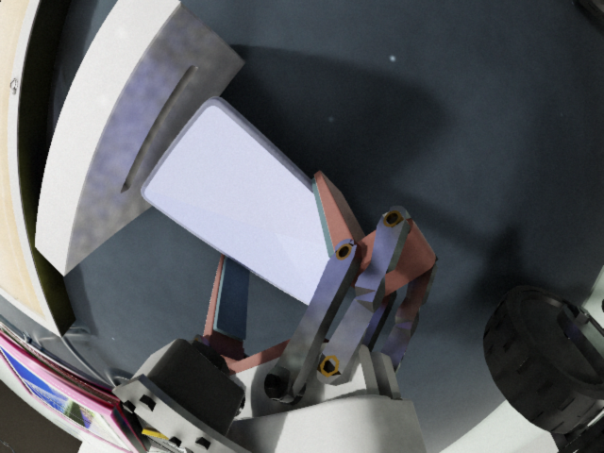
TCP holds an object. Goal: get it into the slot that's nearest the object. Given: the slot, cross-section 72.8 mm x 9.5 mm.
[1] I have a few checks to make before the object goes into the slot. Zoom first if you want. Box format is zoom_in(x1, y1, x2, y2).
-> zoom_in(20, 10, 380, 370)
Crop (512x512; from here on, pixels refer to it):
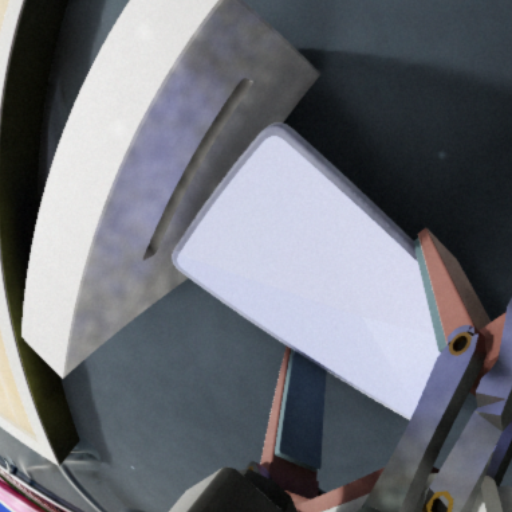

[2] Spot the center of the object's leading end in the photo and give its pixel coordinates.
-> (213,192)

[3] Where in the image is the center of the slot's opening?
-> (189,174)

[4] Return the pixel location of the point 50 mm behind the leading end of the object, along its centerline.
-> (314,273)

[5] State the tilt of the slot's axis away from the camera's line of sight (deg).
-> 67°

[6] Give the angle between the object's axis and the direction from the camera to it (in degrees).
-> 87°

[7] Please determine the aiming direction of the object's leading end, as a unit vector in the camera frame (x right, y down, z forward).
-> [-0.66, -0.55, -0.51]

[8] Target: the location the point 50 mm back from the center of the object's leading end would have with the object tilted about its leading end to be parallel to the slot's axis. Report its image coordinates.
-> (320,275)

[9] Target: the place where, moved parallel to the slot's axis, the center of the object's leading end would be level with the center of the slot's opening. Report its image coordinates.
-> (198,181)

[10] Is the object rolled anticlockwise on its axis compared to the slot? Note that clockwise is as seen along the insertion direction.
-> yes

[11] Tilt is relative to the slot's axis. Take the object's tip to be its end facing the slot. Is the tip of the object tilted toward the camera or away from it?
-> toward

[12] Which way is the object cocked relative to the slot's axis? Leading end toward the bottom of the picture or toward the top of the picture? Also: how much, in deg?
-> up, 1°

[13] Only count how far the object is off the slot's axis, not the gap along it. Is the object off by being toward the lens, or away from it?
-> Away from the lens, 11.5 mm.

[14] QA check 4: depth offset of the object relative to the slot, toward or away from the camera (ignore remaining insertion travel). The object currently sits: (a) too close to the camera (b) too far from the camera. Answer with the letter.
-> b
